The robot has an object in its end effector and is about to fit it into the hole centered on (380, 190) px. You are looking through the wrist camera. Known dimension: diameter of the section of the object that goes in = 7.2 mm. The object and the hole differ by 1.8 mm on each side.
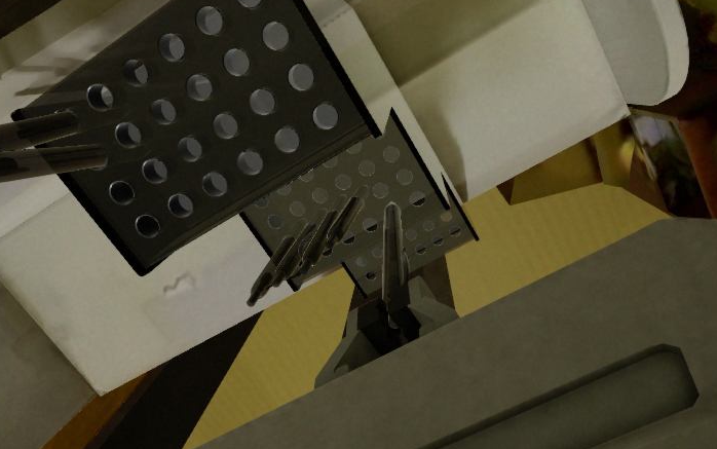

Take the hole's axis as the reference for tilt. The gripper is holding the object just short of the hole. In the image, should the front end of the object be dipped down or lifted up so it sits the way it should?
down
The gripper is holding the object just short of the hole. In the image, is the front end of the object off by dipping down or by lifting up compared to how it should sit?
up
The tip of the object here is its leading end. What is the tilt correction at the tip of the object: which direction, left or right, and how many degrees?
Right, 2°
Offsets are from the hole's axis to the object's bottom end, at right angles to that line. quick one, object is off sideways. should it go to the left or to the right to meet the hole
to the left
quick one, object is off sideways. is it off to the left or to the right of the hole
to the right
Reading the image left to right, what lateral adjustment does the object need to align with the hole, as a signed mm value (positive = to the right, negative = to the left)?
-10 mm
